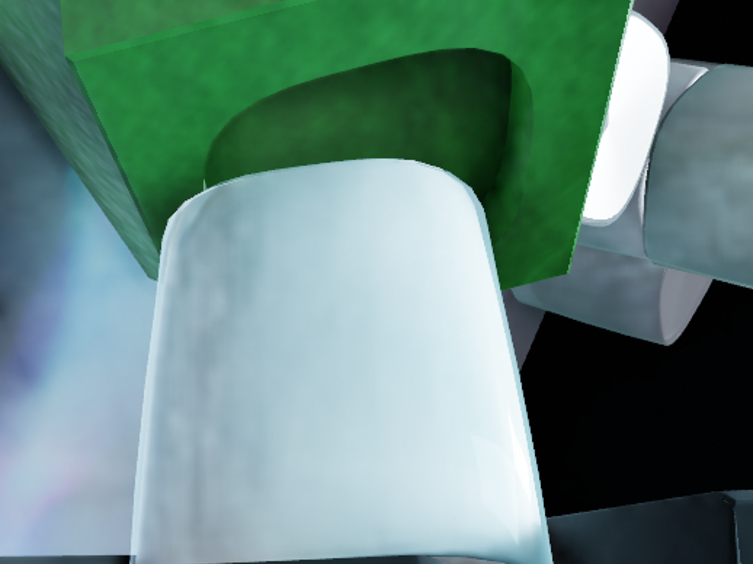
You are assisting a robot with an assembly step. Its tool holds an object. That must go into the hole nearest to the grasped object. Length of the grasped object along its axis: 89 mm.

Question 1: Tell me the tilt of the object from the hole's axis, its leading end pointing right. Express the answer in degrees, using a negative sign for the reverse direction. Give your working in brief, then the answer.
Leading end at [330, 278]
50 mm back along its center line: [339, 454]
If it were straight, that would be at [383, 459]
The difference has a component of 38.6 px left
At about 4.74 px/mm, that's 38.6 / 4.74 = 8.1 mm
Its back end leans asin(8.1 / 50) = 9° that way, so its leading end points right
So: 9

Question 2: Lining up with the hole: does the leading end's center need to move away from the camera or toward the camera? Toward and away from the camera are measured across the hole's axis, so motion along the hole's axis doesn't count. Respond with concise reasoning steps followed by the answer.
Leading end at [330, 278], hole at [373, 197]
Gap along the axis ≈ 9.7 mm
Pushed straight in, it lands at [322, 249]
Its miss has a component of 32.6 px away from the camera
Scale that way ≈ 2.64 px/mm
Offset = 32.6 / 2.64 = 12.3 mm
So: Toward

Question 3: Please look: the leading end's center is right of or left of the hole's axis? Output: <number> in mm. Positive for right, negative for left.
-15.9

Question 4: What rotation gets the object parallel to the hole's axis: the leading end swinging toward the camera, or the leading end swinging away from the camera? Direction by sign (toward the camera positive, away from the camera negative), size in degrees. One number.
8

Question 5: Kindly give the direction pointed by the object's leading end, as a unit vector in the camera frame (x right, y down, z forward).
[-0.03, -0.79, 0.62]
